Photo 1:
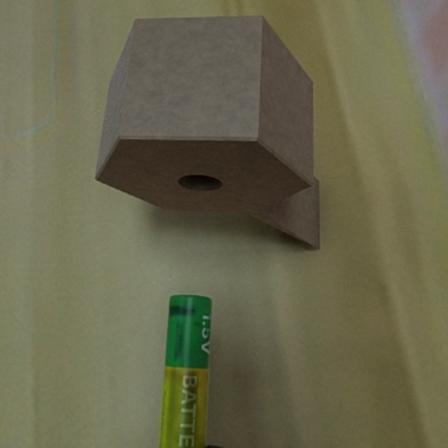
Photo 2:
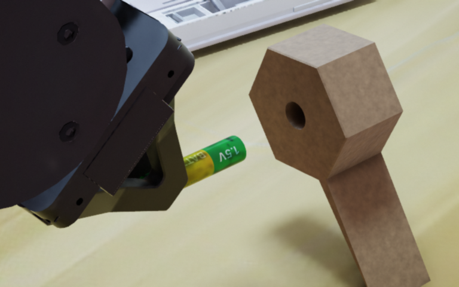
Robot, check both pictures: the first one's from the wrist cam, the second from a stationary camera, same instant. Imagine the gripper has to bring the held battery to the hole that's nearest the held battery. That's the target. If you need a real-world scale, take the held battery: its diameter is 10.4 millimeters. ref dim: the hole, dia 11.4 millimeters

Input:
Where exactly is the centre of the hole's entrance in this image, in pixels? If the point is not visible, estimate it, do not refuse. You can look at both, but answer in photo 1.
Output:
(200, 183)

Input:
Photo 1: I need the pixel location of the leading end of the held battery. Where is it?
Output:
(190, 296)

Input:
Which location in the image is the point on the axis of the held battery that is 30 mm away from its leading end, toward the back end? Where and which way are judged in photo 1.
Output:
(183, 433)

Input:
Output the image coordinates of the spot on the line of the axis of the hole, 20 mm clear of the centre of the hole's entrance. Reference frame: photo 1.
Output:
(194, 260)

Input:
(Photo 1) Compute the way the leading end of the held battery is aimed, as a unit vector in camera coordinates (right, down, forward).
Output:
[0.05, -0.95, 0.30]

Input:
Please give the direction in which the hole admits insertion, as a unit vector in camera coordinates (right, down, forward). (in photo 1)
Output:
[0.08, -0.96, 0.28]

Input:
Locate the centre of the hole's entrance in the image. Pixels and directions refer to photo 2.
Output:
(295, 115)

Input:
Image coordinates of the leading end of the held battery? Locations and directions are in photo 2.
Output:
(238, 147)

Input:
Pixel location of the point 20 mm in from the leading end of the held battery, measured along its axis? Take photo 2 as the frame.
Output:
(196, 166)

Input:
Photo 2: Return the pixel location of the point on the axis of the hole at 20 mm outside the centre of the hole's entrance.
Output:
(255, 133)

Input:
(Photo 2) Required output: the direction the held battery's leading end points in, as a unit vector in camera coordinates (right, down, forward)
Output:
[0.75, -0.34, 0.56]

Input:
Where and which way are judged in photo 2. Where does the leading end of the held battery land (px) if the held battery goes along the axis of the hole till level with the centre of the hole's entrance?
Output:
(294, 121)

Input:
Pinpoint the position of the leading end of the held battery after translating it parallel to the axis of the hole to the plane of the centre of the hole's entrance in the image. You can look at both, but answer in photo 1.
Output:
(199, 187)

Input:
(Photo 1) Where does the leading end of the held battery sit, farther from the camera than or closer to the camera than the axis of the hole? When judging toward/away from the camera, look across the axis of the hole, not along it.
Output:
farther

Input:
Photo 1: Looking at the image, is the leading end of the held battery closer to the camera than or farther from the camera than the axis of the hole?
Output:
farther

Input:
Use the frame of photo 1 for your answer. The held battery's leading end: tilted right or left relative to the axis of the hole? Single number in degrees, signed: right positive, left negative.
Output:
-1

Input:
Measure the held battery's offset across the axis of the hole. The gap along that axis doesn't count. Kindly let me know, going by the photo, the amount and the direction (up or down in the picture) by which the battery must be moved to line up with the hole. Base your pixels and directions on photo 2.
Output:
Up, 2.1 mm

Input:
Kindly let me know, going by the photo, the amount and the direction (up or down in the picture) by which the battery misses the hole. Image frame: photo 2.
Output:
Down, 2.1 mm
